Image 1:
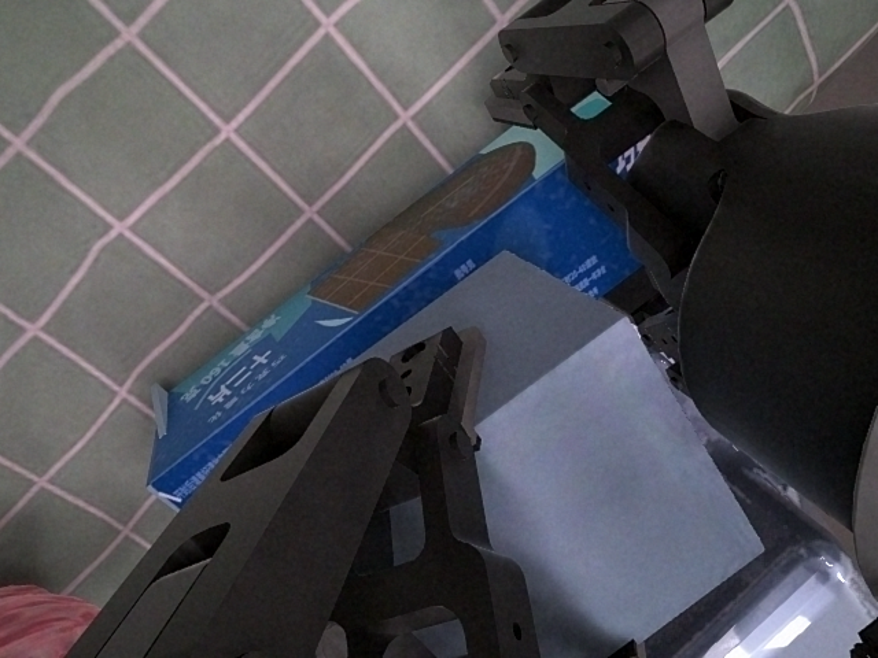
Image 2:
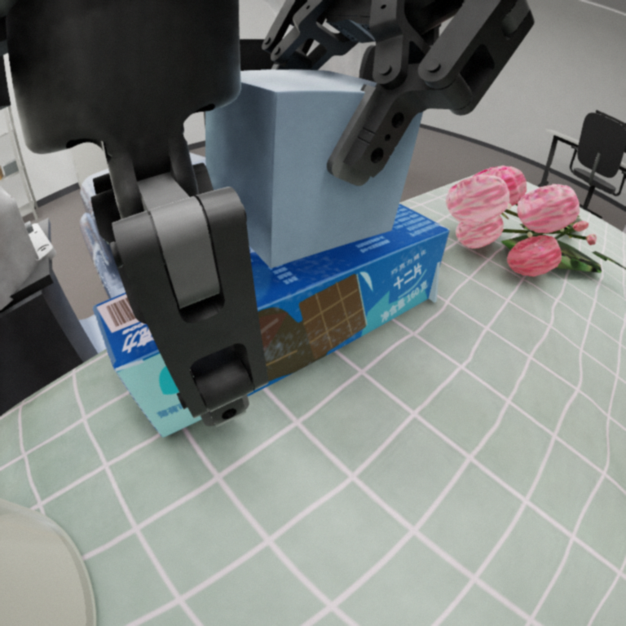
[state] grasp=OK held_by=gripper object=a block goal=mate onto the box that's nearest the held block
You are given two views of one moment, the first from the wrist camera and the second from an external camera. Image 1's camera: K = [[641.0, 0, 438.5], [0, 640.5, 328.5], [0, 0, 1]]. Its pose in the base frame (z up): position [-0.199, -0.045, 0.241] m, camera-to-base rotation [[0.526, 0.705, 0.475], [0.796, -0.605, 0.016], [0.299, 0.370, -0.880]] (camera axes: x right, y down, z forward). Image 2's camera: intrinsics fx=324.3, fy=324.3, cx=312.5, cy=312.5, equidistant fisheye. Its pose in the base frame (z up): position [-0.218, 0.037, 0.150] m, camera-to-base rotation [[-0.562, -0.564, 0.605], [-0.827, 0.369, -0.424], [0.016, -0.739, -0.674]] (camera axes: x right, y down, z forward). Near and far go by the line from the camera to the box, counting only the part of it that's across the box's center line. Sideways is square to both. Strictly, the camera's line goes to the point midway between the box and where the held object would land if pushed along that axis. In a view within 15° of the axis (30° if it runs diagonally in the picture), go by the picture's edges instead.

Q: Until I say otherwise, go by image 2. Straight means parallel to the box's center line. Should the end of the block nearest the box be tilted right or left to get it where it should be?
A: right

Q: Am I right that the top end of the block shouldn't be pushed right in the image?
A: Yes

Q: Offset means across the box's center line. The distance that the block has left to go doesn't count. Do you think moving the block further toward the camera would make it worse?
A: No

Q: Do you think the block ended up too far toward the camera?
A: No

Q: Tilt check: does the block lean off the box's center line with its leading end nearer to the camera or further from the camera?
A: further

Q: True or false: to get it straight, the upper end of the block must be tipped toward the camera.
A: False
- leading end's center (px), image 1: (476, 404)
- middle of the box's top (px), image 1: (457, 329)
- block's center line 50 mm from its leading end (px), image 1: (534, 487)
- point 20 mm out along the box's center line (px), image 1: (479, 354)
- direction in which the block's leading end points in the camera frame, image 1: [-0.22, -0.29, 0.93]
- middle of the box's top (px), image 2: (296, 256)
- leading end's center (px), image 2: (295, 212)
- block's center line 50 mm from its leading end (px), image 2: (303, 122)
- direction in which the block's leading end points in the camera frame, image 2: [-0.09, 0.67, 0.74]
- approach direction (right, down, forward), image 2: [-0.02, 0.74, 0.67]
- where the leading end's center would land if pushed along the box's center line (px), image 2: (296, 239)
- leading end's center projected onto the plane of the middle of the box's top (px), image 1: (458, 380)
